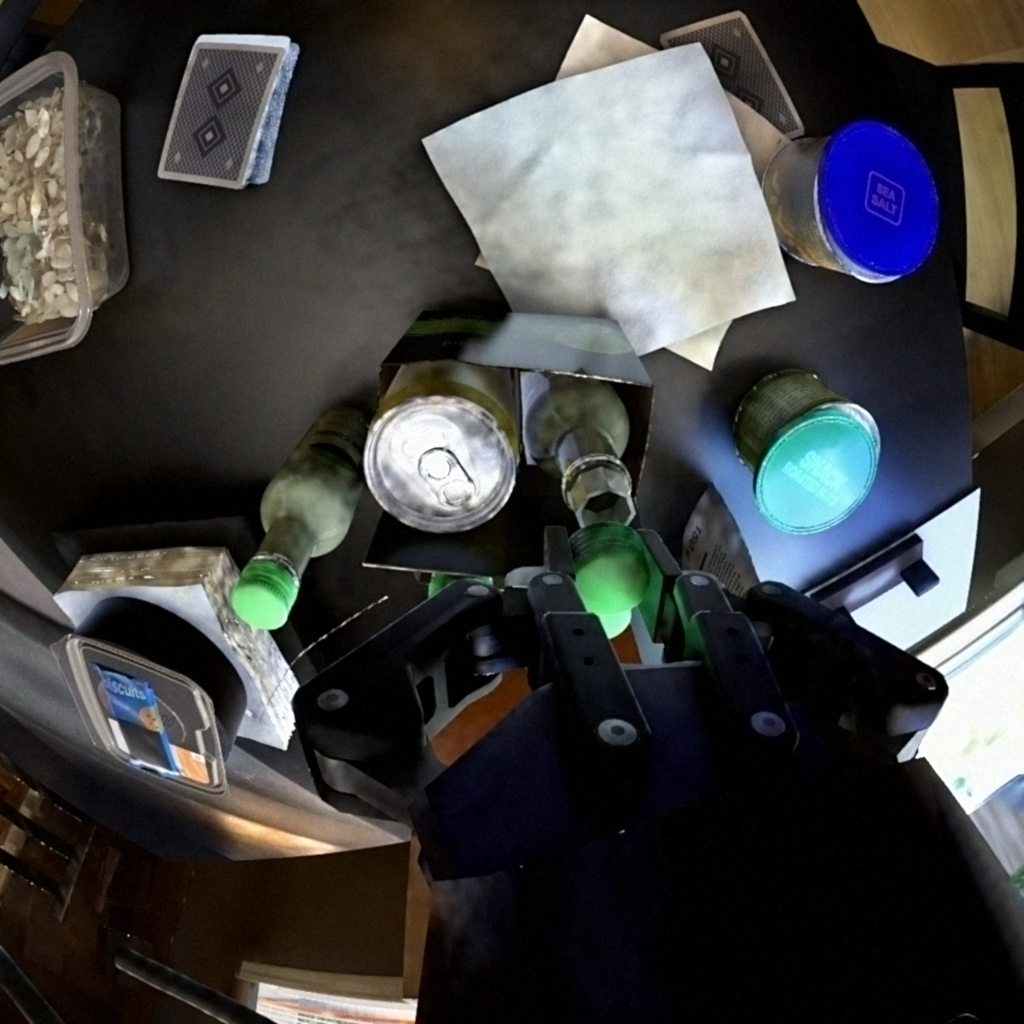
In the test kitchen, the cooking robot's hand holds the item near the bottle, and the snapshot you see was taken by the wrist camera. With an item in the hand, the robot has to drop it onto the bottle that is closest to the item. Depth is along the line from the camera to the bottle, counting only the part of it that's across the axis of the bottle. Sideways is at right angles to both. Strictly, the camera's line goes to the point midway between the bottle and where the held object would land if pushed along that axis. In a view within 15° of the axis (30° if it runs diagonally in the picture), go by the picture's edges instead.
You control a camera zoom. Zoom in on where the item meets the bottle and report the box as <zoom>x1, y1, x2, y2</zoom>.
<zoom>500, 460, 650, 610</zoom>
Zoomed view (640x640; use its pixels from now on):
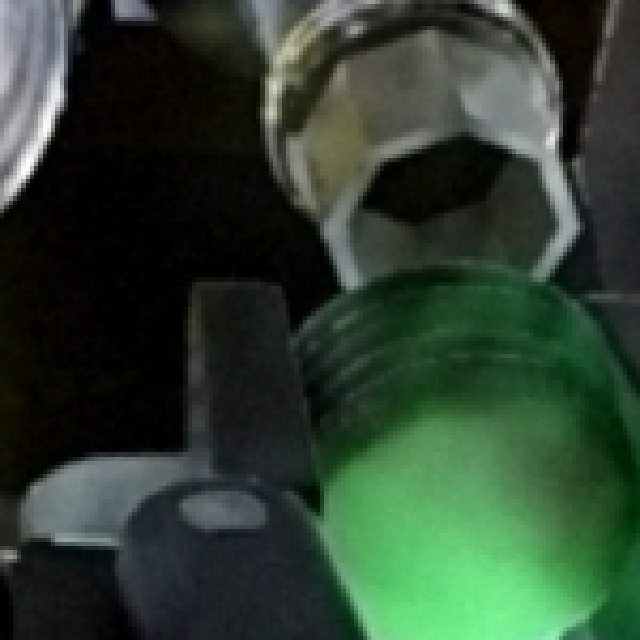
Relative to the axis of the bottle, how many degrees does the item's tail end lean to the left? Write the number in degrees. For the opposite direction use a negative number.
3.1
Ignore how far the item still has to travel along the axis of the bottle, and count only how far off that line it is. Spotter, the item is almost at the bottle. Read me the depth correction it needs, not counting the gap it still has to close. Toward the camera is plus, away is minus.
+3.9 mm
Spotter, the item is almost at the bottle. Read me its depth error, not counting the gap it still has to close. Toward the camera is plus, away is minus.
-3.9 mm
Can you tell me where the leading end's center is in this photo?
(438, 391)
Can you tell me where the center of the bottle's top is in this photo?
(451, 231)
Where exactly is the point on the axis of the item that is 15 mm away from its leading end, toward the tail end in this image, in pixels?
(464, 523)
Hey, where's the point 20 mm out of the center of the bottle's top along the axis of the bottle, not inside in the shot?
(503, 385)
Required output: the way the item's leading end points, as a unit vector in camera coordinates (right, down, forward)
[0.02, -0.55, 0.84]
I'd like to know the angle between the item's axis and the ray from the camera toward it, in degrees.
38.7°
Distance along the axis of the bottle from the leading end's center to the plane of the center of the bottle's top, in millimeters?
13.7 mm
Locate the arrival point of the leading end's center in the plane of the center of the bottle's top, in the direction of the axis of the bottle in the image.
(407, 287)
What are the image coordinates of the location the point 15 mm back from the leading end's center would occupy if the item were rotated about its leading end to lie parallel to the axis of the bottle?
(476, 522)
